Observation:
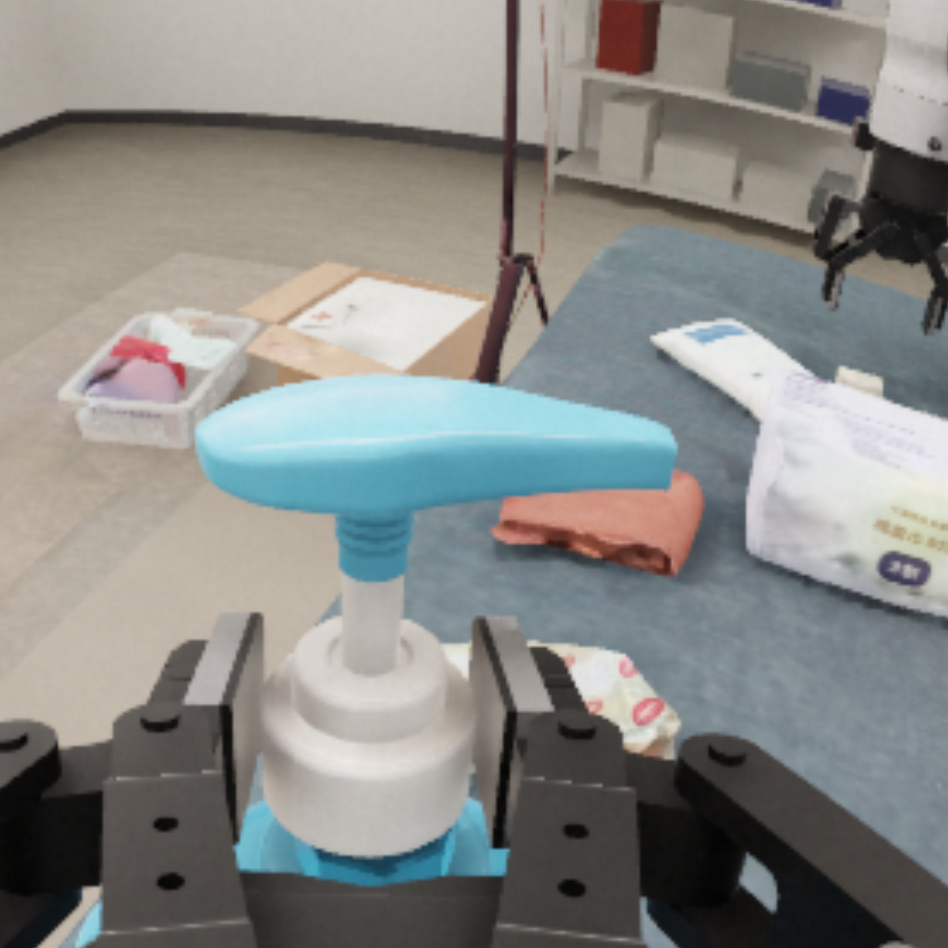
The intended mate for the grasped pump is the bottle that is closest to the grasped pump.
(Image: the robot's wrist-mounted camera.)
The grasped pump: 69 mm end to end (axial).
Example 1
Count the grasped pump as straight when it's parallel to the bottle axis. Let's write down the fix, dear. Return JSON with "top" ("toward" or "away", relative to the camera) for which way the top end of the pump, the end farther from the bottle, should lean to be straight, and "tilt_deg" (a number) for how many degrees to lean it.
{"top": "toward", "tilt_deg": 8}
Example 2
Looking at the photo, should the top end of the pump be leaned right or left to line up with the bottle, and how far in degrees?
Left, 2°
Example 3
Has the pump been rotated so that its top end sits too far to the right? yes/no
yes
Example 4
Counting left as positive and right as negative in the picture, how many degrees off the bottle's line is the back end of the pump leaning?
-2°
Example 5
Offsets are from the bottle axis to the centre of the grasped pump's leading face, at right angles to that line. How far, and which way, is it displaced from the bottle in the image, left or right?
1.8 mm left
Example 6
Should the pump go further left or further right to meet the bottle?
right
